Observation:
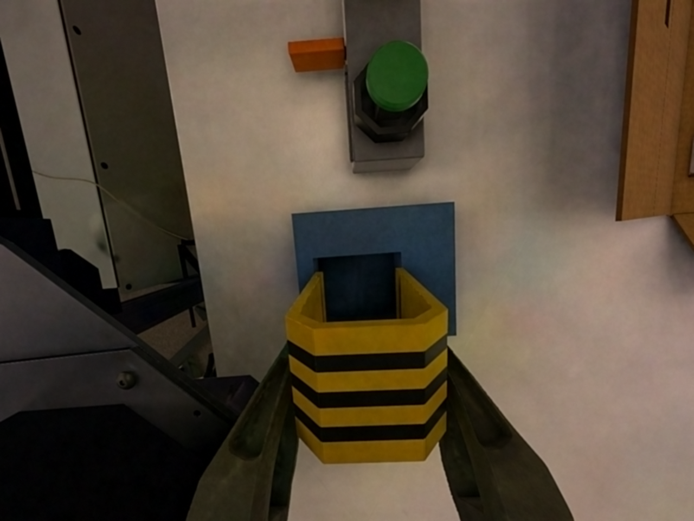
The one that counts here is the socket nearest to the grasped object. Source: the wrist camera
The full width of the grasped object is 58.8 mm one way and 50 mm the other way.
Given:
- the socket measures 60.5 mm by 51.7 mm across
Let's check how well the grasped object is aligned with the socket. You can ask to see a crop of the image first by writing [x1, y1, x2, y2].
[250, 190, 490, 430]
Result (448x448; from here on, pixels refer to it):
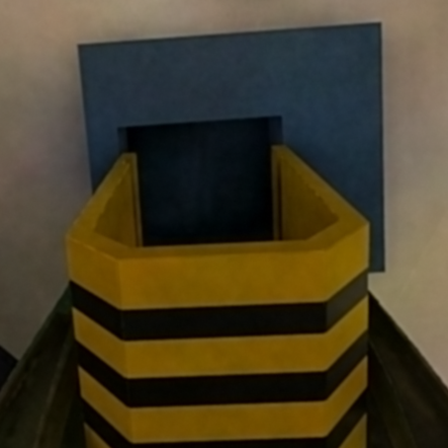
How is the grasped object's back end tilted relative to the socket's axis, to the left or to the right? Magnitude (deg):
Left, 1 deg
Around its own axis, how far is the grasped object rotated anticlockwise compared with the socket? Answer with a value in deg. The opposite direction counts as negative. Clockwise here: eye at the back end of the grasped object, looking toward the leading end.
-1
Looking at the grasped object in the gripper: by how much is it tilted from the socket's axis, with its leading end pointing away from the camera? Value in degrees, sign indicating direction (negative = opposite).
-2
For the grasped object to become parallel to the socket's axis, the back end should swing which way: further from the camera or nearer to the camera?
Nearer
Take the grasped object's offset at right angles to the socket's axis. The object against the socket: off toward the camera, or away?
away
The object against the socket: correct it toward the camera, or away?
toward the camera
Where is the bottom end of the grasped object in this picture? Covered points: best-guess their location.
[206, 215]
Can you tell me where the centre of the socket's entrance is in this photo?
[203, 190]
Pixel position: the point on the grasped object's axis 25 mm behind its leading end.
[209, 243]
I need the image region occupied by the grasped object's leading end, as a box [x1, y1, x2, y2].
[122, 145, 287, 282]
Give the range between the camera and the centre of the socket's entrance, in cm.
16.9 cm
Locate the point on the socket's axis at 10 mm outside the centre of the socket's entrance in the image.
[205, 197]
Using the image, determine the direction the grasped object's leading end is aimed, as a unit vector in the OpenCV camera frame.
[0.02, -0.16, 0.99]
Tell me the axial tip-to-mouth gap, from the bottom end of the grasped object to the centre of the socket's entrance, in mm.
2.9 mm
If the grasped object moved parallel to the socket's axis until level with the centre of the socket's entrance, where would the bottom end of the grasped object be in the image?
[206, 213]
